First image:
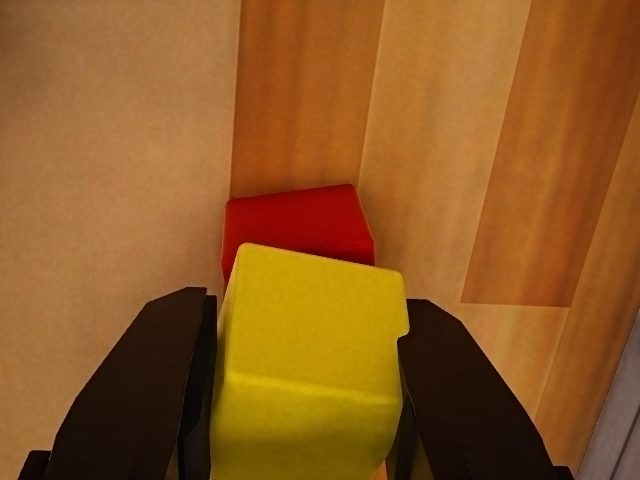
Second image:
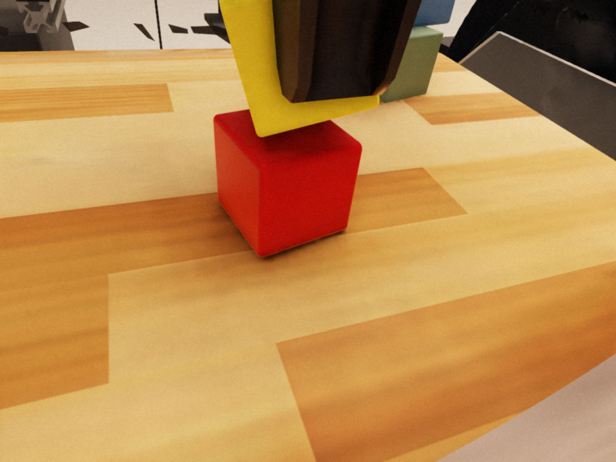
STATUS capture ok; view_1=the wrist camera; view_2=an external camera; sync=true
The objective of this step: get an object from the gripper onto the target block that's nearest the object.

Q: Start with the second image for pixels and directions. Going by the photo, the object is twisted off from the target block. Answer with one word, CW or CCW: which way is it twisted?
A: CW
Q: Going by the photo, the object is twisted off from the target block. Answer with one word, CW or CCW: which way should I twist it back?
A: CCW
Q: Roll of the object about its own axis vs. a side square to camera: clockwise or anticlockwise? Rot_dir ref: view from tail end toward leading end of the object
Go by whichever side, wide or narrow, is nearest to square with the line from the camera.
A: Anticlockwise
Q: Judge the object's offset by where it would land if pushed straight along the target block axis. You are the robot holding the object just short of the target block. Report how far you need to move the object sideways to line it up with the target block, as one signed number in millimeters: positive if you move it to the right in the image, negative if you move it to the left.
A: -4.8 mm
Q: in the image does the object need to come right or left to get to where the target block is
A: left
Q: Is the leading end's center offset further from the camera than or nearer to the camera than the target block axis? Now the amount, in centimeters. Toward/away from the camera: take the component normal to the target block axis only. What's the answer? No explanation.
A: Further, 0.38 cm
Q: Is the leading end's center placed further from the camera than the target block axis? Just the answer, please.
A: Yes
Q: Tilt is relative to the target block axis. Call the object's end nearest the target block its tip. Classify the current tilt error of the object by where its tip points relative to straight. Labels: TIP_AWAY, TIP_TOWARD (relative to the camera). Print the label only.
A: TIP_AWAY
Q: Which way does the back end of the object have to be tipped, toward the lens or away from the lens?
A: Away from the lens
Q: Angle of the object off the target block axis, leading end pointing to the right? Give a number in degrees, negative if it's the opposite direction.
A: 15
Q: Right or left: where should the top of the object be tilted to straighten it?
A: right
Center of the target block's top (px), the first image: (306, 314)
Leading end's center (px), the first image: (302, 308)
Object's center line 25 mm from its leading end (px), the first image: (302, 422)
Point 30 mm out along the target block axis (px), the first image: (321, 416)
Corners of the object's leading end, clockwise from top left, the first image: (240, 237), (404, 269), (354, 366), (210, 343)
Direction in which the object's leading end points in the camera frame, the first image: [-0.02, -0.68, 0.73]
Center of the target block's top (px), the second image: (286, 127)
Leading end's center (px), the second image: (307, 98)
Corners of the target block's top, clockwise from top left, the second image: (211, 112), (305, 97), (365, 143), (261, 168)
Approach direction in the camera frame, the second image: [-0.09, 0.76, 0.64]
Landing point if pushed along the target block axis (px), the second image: (305, 122)
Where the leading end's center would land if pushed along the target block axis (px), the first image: (299, 289)
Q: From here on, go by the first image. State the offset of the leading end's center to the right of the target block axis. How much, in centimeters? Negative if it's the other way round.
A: -0.05
